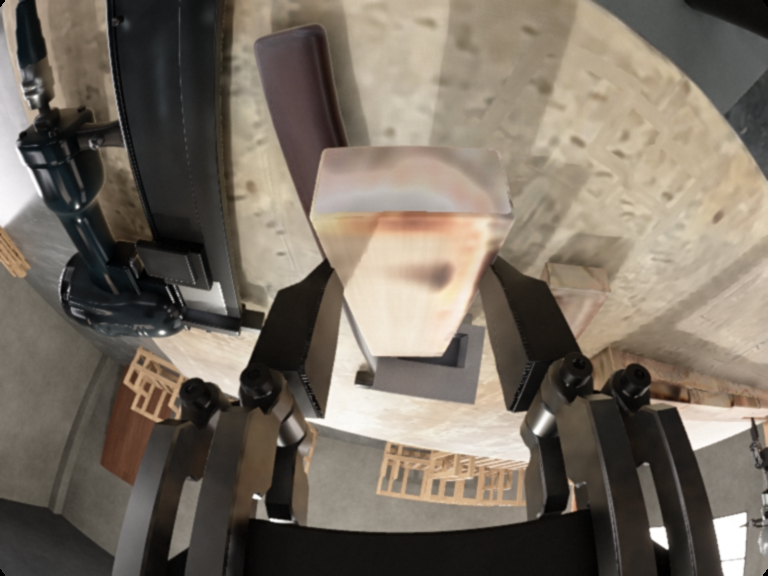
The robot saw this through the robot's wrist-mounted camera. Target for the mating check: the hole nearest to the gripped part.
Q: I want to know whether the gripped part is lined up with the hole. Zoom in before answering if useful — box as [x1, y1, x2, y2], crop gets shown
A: [280, 190, 520, 430]
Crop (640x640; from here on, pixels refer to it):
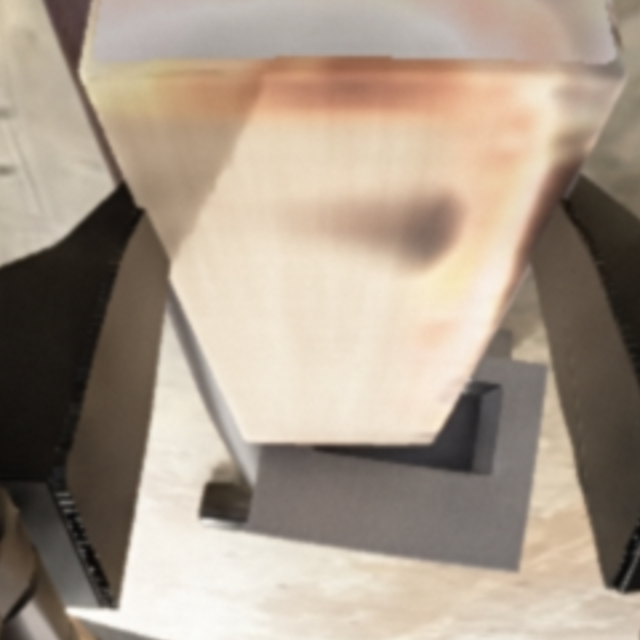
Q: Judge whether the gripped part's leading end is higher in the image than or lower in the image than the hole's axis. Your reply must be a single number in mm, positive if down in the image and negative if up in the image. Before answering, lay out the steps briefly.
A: Leading end at (339, 398), hole at (407, 417)
Gap along the axis ≈ 6.2 mm
Pushed straight in, it lands at (339, 400)
Its miss has a component of 18.5 px up in the image
Scale that way ≈ 3.84 px/mm
Offset = 18.5 / 3.84 = 4.8 mm
Answer: -4.8
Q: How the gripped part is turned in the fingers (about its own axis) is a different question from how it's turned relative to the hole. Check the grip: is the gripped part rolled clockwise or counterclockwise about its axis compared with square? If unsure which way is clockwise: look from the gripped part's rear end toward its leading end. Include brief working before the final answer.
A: Across its leading end, its midline runs from (245, 397) to (432, 399)
Square in the fingers, that would run from (245, 400) to (432, 396)
So it's rolled about 2° clockwise
Answer: clockwise
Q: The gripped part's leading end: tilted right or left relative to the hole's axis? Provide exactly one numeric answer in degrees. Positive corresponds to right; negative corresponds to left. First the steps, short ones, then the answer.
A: Leading end at (339, 398)
50 mm back along its center line: (341, 338)
If it were straight, that would be at (338, 381)
The difference has a component of 3.5 px right
At about 5.08 px/mm, that's 3.5 / 5.08 = 0.7 mm
Its rear end leans asin(0.7 / 50) = 1° that way, so its leading end points left
Answer: -1
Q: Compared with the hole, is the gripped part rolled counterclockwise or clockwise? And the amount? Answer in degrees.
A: counterclockwise, 9 degrees
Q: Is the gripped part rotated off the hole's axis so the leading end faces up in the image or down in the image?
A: down
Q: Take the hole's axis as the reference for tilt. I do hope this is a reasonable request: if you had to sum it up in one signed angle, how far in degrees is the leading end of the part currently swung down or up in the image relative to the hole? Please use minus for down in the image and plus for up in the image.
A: -10°
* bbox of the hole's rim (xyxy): [308, 358, 504, 476]
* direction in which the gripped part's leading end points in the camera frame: [0.06, 0.39, 0.92]
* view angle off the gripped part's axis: 14 degrees
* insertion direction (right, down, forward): [0.07, 0.22, 0.97]
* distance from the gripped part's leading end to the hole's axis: 18.4 mm
